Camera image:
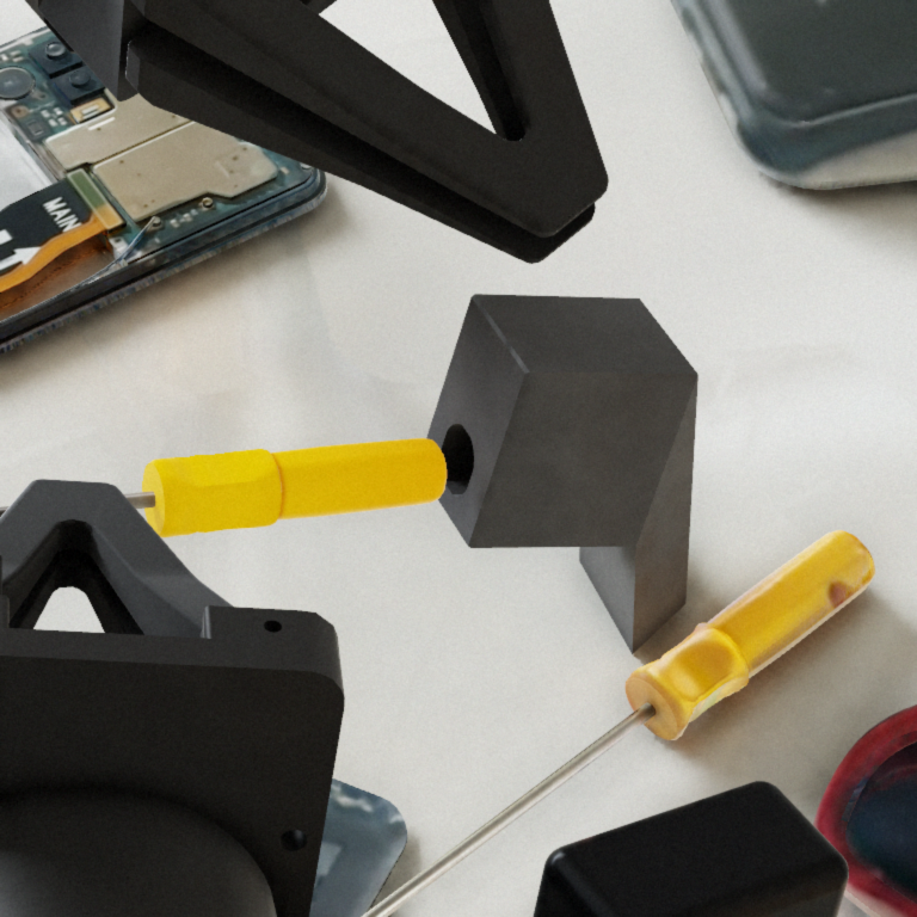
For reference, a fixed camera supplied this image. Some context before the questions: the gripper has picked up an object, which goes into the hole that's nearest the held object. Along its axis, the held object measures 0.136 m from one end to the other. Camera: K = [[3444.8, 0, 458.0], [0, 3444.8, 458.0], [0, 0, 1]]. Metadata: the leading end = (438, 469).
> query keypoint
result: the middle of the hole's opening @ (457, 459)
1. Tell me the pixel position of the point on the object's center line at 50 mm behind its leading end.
(160, 499)

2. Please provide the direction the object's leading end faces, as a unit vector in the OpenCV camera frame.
[0.92, -0.10, 0.37]

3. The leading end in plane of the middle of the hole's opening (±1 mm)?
no

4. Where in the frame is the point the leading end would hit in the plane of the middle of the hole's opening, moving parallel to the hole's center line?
(478, 469)

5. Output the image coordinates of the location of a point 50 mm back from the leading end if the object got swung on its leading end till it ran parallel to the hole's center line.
(169, 469)

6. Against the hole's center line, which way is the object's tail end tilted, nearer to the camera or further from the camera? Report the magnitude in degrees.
further, 5.6 degrees

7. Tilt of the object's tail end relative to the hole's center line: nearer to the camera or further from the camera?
further

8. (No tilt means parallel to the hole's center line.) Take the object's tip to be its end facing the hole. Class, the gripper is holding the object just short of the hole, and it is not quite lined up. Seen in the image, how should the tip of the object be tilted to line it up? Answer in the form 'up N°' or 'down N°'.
down 5.8°

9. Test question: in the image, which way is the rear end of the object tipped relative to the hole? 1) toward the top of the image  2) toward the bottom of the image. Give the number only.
2

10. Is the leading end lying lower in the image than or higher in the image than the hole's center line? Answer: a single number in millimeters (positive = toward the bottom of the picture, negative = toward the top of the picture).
2

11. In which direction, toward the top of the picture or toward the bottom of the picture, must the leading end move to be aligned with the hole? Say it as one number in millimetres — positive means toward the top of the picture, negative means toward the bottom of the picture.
2

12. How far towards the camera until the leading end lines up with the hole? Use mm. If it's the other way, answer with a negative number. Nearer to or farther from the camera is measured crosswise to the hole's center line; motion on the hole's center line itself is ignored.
-8

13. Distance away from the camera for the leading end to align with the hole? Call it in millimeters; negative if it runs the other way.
8
